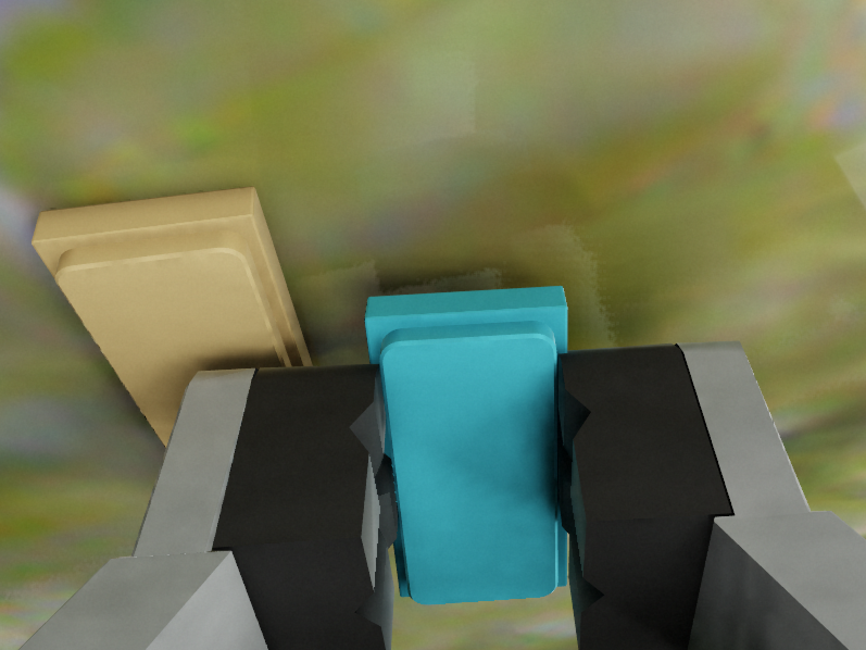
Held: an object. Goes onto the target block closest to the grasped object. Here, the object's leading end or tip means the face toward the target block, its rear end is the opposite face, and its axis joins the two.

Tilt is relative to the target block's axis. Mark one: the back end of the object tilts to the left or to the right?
left
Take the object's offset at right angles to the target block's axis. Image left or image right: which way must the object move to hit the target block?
Image left
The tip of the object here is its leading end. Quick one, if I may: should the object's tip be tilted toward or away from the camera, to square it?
Toward
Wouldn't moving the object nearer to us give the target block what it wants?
No
